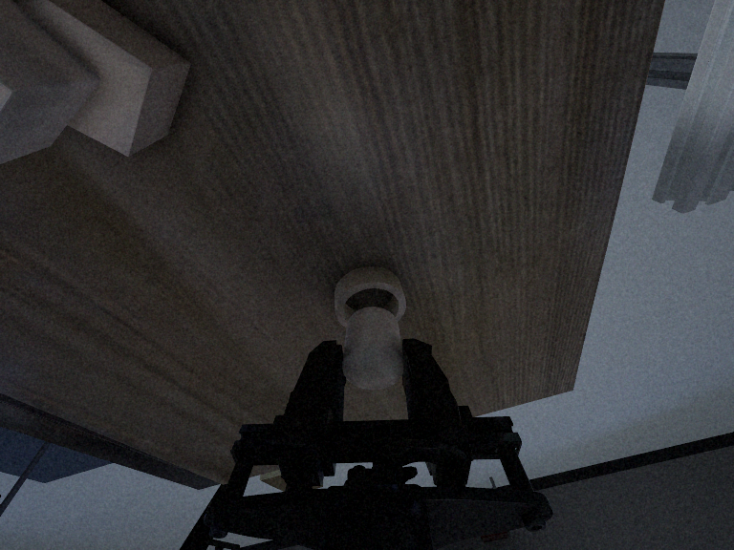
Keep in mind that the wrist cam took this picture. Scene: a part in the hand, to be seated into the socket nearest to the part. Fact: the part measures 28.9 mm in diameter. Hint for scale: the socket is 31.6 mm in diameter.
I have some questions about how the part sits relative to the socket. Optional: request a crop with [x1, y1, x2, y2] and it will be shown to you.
[310, 260, 450, 400]
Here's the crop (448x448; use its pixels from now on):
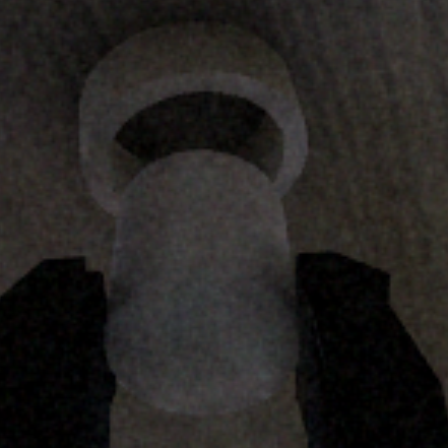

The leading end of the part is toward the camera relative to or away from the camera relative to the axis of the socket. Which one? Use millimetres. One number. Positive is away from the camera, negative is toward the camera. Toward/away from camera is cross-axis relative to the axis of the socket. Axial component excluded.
4.5

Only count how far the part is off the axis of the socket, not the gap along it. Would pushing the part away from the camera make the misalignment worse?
Yes

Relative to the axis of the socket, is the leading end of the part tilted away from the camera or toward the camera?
away

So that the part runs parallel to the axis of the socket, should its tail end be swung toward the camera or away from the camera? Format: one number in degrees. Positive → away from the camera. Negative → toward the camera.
13

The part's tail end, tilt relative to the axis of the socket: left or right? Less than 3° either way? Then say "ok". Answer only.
left
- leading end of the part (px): (200, 219)
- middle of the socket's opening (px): (196, 160)
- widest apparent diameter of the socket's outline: 178 px
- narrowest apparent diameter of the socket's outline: 125 px
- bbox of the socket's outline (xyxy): [107, 93, 283, 220]
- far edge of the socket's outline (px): (206, 219)
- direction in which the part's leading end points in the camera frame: [0.01, -0.45, 0.89]
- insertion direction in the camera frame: [-0.11, -0.62, 0.78]
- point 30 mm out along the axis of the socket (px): (220, 300)

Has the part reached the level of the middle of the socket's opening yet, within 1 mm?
no
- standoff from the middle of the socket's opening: 9.7 mm
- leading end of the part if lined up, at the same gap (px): (203, 201)
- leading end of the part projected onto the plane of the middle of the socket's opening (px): (194, 178)
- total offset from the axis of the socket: 4.6 mm
